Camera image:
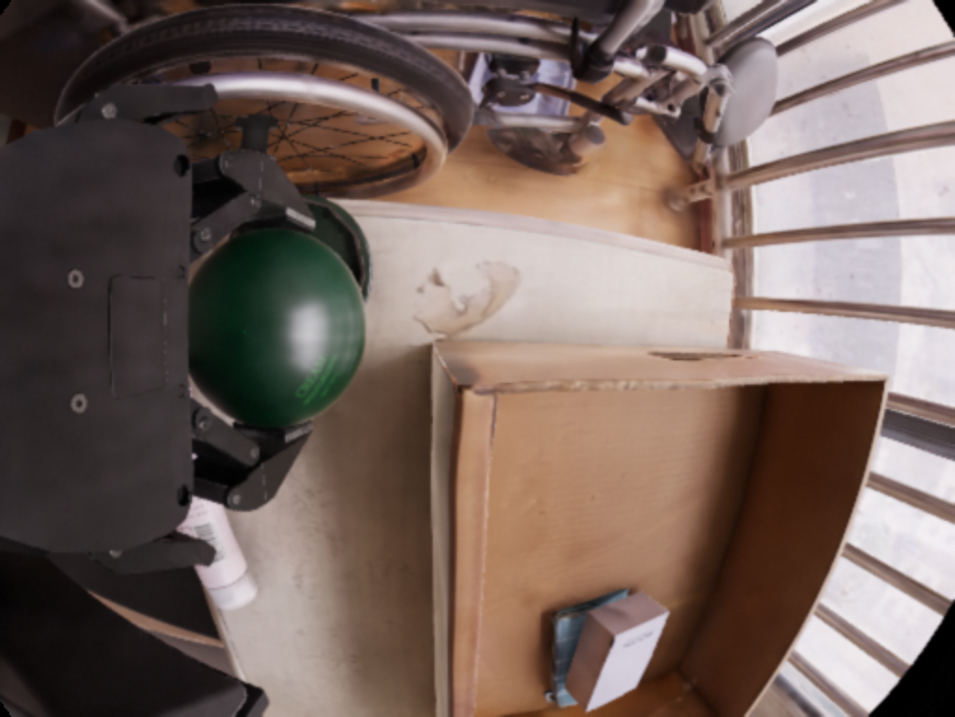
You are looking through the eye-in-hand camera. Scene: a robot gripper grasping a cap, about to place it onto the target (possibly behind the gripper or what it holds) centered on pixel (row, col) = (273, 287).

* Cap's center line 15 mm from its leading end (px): (258, 329)
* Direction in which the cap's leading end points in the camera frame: [-0.22, -0.10, 0.97]

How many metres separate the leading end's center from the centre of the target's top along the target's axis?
Can't tell exactly at this size: about 0.0100 to 0.0300 m. A closer look would settle it.
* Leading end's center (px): (270, 328)

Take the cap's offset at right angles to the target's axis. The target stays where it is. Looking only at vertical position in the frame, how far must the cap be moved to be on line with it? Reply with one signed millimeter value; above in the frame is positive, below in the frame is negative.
+22.4 mm

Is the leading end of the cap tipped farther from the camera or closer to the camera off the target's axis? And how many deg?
2° farther

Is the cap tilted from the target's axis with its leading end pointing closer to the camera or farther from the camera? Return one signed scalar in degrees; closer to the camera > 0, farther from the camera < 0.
-2
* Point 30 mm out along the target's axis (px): (266, 268)
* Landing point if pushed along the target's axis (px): (289, 323)
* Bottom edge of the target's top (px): (288, 351)
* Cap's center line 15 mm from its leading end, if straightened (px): (257, 331)
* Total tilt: 3°
